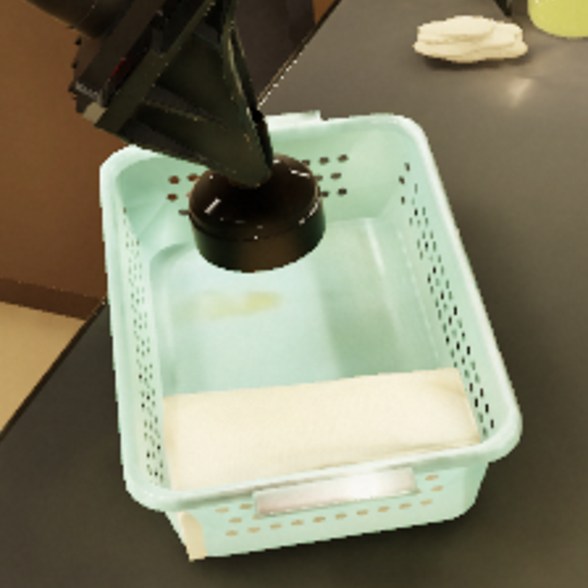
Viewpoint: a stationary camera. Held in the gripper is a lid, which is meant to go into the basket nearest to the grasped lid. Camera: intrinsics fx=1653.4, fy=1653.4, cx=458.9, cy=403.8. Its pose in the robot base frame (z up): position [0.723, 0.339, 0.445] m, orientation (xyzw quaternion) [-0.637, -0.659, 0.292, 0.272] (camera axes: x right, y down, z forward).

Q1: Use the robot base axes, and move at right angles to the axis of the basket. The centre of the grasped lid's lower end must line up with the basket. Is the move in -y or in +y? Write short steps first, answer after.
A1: Move right ≈ 12.4 mm, along [-0.19, 0.98, 0.00]
Move away from the camera ≈ -25.9 mm, along [-0.98, -0.19, 0.00]
y: 12.4 × 0.98 + -25.9 × -0.19 = 17.1 mm
So: +y

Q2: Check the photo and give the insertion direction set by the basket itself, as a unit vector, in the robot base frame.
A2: [0.00, 0.00, -1.00]

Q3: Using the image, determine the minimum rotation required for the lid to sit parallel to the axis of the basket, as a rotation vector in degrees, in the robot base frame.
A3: [-4, -1, 0]

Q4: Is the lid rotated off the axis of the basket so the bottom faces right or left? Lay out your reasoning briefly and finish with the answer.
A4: Bottom at (260, 232)
20 mm back along its center line: (254, 199)
If it were straight, that would be at (256, 199)
The difference has a component of 2.7 px left
At about 2.06 px/mm, that's 2.7 / 2.06 = 1.3 mm
Its tail end leans asin(1.3 / 20) = 4° that way, so its bottom points right
So: right

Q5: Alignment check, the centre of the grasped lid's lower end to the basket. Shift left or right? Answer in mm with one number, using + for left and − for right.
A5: -12.4

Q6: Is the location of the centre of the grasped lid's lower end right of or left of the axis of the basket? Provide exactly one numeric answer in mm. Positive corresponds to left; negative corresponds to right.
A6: +12.4

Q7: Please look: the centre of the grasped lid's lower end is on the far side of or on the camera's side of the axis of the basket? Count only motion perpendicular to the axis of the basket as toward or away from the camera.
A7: far side

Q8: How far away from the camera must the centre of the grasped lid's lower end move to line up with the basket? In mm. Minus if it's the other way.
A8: -25.9

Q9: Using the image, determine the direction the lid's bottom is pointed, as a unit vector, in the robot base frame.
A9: [-0.01, 0.06, -1.00]
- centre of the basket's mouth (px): (291, 280)
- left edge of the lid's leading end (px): (195, 242)
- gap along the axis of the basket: 11.8 mm
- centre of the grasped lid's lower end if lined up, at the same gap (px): (289, 261)
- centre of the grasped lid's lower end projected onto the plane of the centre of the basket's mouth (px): (262, 251)
